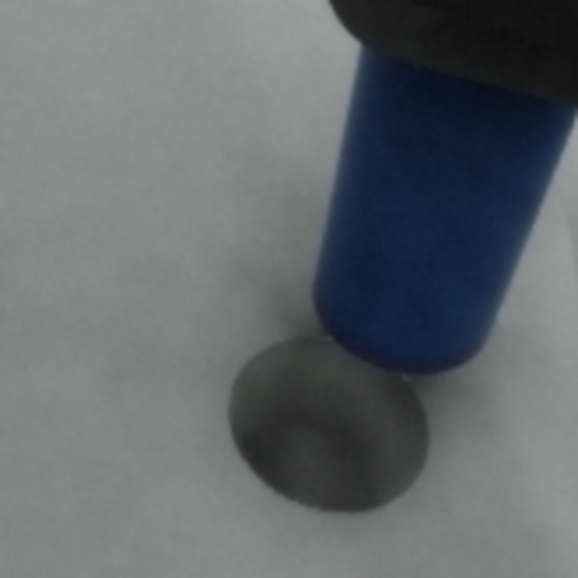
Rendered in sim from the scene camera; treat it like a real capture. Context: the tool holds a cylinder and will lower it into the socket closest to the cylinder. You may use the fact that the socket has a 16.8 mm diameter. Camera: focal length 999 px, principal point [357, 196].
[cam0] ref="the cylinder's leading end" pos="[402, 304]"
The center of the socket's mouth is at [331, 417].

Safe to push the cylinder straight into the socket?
No. Swing the cylinder's top 5.4° right and 2.2° farther from the camera, pivoting on its leading end. Move the cylinder 1.7 mm left and 10.8 mm closer to the camera. Then guide it straight in.
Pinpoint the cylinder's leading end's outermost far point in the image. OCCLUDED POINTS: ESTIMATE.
[426, 245]
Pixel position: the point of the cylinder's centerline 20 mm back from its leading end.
[453, 126]
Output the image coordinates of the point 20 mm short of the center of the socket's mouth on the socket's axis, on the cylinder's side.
[401, 251]
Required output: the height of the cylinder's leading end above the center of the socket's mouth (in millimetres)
4.6 mm
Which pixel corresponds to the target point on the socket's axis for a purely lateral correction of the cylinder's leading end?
[345, 384]
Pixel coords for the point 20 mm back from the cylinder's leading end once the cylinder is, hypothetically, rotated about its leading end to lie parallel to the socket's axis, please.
[480, 129]
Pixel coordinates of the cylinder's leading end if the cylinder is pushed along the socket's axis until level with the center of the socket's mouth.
[387, 337]
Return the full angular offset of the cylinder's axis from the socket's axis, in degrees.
5.9°
